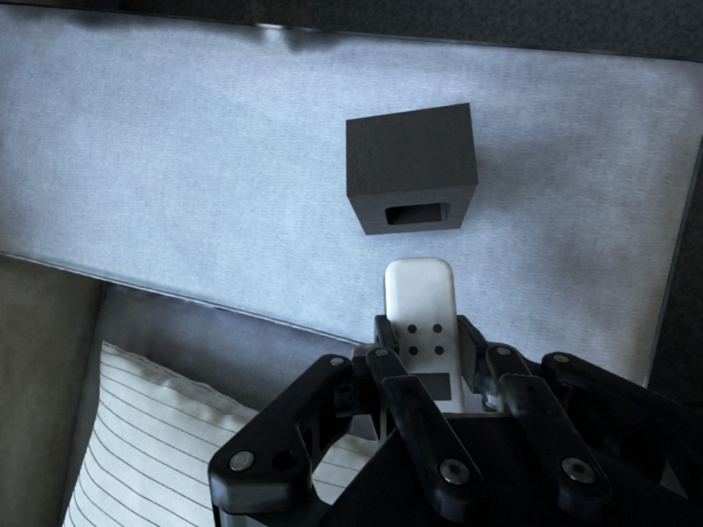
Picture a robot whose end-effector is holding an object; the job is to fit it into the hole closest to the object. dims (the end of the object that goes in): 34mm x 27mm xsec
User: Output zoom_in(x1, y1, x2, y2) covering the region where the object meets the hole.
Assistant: zoom_in(300, 170, 540, 410)
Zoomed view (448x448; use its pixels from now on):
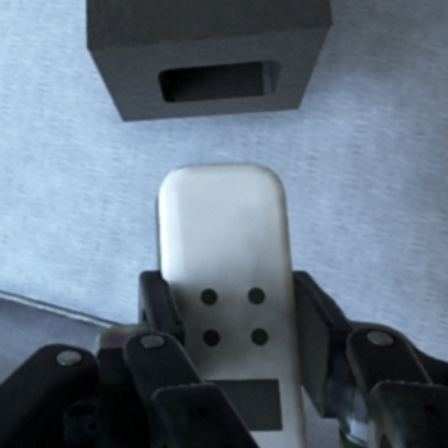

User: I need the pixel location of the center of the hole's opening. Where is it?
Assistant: [218, 83]

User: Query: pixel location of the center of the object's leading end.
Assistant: [214, 171]

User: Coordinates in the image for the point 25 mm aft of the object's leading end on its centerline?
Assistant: [219, 258]

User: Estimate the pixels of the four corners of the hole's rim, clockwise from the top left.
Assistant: [156, 70], [283, 58], [274, 95], [164, 103]

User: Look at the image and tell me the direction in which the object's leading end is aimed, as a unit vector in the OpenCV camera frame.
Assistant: [-0.02, -0.98, 0.22]

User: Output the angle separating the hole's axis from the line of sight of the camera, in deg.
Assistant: 68

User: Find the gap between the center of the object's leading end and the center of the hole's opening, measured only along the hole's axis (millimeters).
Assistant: 27

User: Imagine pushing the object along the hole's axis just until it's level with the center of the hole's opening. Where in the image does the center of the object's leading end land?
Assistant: [208, 82]

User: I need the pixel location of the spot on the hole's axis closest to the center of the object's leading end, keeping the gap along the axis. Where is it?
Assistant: [224, 171]

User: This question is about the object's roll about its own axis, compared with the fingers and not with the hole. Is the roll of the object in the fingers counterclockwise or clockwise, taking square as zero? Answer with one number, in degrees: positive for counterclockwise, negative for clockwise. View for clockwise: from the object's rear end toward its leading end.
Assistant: 0

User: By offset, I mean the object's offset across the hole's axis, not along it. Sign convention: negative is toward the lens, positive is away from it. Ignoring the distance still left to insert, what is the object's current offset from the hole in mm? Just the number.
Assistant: -2

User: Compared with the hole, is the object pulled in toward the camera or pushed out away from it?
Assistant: Pulled in

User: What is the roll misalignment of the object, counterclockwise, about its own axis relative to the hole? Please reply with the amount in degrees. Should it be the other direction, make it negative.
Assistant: -10

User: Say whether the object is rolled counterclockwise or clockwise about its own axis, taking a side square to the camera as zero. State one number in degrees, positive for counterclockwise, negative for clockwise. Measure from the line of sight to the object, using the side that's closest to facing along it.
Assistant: -11
